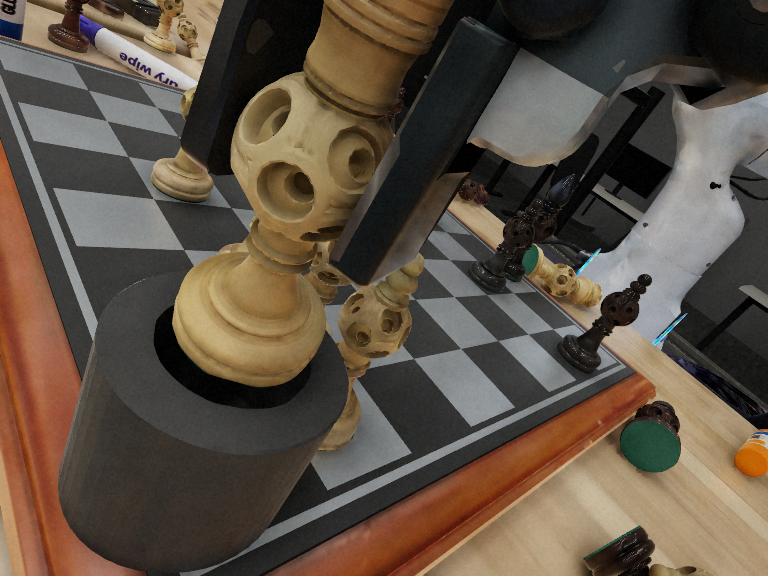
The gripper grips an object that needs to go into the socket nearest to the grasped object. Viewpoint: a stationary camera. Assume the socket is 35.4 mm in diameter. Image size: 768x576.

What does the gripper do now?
Swing the object's top 13° further from the camera, pivoting on its lower end. Then guide it straight in.
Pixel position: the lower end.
(248, 327)
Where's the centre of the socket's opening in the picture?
(238, 346)
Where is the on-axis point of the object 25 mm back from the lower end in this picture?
(282, 247)
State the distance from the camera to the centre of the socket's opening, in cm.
11.2 cm
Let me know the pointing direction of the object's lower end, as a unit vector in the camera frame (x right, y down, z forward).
[-0.43, 0.65, 0.63]
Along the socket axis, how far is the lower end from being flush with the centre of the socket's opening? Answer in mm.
6.1 mm
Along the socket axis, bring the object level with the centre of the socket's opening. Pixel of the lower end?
(239, 347)
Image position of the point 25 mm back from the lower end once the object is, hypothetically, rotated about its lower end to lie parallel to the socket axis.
(291, 234)
